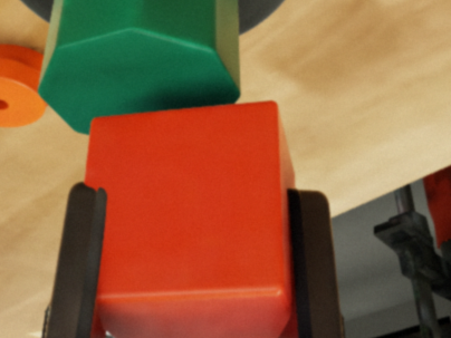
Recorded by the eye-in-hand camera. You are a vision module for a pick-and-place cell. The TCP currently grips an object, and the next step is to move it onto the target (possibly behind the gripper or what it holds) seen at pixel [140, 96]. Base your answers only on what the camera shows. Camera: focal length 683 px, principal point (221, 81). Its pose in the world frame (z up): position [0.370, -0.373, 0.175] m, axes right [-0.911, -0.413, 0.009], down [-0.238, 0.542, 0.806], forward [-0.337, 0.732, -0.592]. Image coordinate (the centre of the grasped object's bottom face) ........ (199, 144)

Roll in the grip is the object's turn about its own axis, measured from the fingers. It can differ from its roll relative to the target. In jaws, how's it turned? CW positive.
-15°
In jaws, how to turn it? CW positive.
+15°
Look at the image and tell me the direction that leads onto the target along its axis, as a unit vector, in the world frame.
[0.00, 0.00, -1.00]
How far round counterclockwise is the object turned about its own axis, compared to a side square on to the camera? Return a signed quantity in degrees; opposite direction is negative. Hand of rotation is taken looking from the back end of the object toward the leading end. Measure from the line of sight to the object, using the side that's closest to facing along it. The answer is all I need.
13
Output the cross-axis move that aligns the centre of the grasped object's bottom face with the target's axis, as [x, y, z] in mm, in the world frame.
[10.9, 4.3, 0.0]
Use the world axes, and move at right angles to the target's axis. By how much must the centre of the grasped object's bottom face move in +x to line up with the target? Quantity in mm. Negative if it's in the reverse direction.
10.9
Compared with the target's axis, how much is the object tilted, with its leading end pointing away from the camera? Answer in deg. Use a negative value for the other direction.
-2
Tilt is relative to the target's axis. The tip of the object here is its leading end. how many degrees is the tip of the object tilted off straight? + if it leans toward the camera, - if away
+2°
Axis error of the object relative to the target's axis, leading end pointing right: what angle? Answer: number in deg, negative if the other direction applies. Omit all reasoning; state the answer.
1
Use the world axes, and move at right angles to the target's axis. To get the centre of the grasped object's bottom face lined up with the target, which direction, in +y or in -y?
+y
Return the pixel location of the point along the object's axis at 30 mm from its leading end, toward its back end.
(194, 306)
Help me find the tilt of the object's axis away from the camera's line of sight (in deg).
61°
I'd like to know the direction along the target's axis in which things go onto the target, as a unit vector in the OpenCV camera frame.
[-0.01, -0.81, 0.59]
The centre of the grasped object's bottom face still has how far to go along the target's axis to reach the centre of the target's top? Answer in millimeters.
10.8 mm
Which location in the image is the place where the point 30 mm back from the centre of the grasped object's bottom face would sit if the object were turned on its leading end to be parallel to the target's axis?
(197, 303)
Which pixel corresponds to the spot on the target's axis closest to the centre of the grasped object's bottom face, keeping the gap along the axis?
(136, 143)
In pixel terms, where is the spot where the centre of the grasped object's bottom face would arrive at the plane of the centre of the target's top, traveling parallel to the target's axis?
(199, 97)
